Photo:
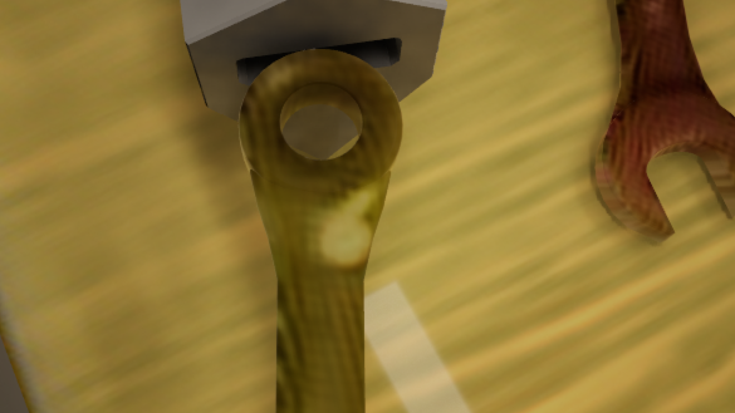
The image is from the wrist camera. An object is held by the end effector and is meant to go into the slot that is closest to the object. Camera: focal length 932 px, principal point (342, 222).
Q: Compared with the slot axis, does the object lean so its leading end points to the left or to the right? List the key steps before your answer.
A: Leading end at (320, 57)
30 mm back along its center line: (321, 258)
If it were straight, that would be at (352, 254)
The difference has a component of 31.3 px to the left
At about 7.4 px/mm, that's 31.3 / 7.4 = 4.2 mm
Its back end leans asin(4.2 / 30) = 8° that way, so its leading end points to the right
Answer: Right

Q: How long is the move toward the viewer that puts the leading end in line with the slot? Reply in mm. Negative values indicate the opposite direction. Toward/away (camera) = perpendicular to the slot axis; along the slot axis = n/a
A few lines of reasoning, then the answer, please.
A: Leading end at (320, 57), slot at (319, 62)
Gap along the axis ≈ 0.3 mm
Pushed straight in, it lands at (319, 55)
Its miss has a component of 7.1 px toward the viewer
Scale that way ≈ 3.2 px/mm
Offset = 7.1 / 3.2 = 2.2 mm
Answer: -2.2

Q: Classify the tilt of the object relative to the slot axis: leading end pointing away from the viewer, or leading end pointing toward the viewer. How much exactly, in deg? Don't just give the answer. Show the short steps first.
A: If it were straight, the object would be seen about 63° from end-on
It's seen about 63° from end-on
Its back end leans 63 - 63 = 0°
Answer: 0 degrees
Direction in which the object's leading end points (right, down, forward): [-0.01, -0.96, 0.29]
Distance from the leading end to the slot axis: 2.2 mm
